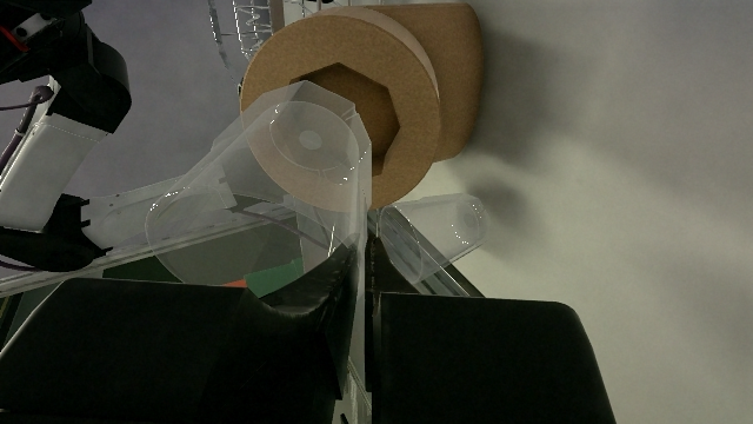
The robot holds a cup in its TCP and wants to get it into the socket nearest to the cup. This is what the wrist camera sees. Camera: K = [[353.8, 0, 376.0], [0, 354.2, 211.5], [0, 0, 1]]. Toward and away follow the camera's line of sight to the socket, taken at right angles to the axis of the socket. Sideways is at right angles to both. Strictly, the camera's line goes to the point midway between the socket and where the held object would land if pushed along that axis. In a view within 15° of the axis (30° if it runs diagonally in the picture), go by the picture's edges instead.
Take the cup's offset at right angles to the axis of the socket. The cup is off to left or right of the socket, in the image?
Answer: Left
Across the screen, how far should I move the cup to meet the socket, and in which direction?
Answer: 12 mm to the right
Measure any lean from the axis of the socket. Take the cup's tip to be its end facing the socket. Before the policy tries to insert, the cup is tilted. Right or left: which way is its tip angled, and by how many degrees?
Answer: Left, 5 degrees
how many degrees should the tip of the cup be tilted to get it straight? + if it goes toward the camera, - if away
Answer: -10°
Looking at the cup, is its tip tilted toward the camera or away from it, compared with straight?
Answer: toward
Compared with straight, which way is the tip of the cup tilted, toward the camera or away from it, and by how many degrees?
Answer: Toward the camera, 10°
